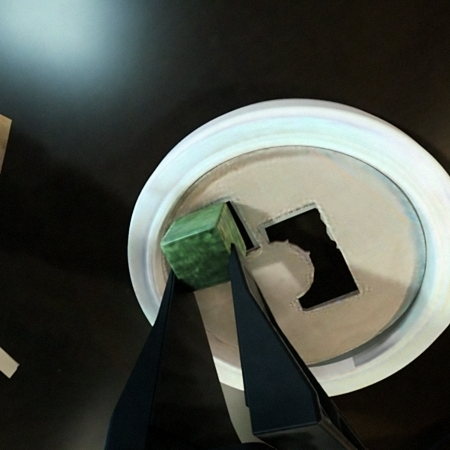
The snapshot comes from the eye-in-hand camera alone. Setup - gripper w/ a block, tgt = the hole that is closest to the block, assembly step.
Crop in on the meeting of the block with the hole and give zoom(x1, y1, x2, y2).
zoom(120, 140, 310, 330)
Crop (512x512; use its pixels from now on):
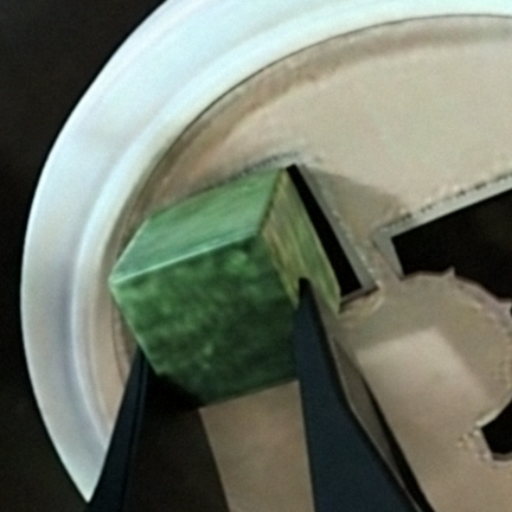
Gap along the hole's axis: 3 mm
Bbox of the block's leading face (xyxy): [148, 161, 343, 332]
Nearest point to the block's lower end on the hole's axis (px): (256, 266)
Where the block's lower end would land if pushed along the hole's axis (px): (249, 244)
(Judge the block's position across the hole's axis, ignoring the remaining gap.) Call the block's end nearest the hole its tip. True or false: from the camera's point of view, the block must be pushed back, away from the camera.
True
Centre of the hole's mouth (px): (259, 258)
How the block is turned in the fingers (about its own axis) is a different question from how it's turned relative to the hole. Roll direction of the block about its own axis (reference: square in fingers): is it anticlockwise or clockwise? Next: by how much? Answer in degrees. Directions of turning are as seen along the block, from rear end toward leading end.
2 degrees clockwise
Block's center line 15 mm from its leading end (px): (232, 287)
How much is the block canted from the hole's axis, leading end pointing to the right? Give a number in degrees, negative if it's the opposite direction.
0
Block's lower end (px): (246, 251)
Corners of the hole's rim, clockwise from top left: (140, 227), (294, 147), (379, 290), (228, 357)
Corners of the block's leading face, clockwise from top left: (148, 211), (285, 161), (343, 290), (211, 332)
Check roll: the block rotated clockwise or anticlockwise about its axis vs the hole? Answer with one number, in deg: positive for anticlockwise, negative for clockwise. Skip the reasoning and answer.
-7
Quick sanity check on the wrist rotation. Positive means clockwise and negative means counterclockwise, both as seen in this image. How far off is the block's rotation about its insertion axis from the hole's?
7°
